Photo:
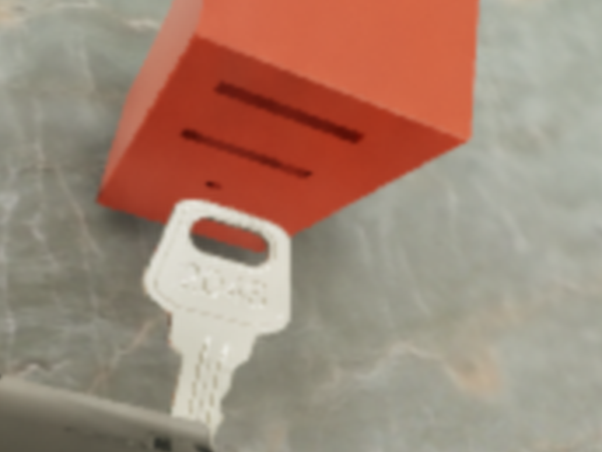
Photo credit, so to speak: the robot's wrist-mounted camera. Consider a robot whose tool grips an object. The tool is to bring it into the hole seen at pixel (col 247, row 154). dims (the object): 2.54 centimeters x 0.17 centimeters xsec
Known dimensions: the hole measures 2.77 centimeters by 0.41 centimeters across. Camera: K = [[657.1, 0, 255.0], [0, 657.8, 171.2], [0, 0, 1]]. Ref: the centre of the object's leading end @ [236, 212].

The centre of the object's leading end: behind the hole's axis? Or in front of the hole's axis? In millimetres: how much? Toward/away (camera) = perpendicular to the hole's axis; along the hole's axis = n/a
13.4 mm in front
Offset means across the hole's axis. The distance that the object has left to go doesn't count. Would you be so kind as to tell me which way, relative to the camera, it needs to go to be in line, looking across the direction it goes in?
Away from the camera
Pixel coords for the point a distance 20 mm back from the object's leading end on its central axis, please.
[211, 329]
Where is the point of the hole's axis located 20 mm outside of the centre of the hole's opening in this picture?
[227, 249]
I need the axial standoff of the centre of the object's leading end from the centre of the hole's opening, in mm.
17.2
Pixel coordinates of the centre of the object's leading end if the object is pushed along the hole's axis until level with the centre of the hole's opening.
[254, 124]
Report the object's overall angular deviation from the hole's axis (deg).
0
